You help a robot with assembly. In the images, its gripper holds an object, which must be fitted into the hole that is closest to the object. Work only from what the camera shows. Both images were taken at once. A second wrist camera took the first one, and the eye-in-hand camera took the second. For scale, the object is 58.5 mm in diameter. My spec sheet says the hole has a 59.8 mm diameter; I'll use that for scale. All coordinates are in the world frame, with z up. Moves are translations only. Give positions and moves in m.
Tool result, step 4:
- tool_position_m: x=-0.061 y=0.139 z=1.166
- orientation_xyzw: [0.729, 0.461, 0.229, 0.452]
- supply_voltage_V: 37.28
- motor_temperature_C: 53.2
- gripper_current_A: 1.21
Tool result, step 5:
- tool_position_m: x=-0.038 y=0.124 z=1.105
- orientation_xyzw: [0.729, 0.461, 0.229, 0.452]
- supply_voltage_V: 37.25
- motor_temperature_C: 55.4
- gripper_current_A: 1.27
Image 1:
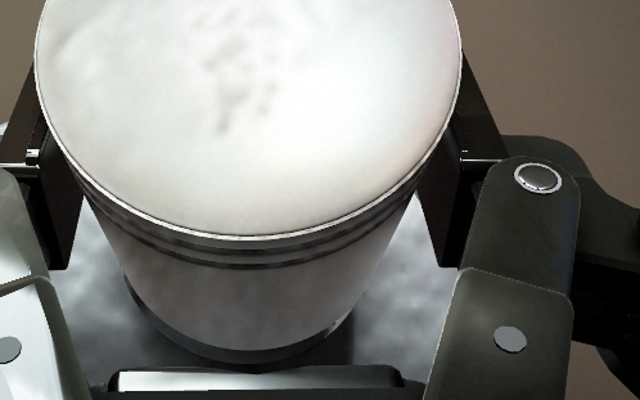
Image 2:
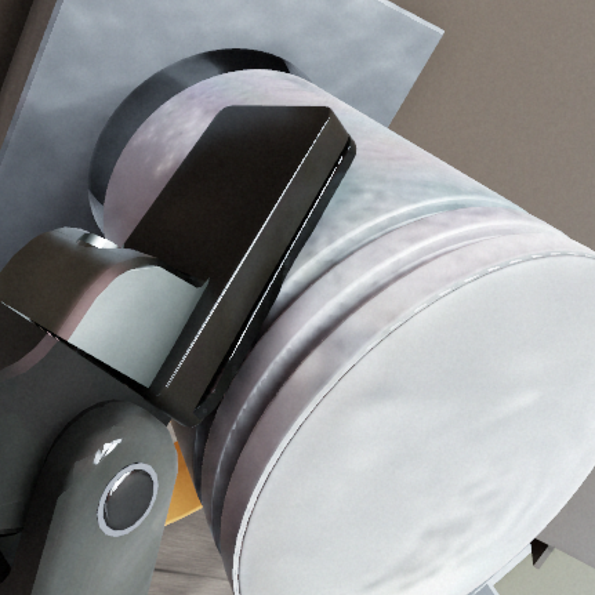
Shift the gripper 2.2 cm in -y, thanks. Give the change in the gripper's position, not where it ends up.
x=0.000 y=-0.022 z=0.000
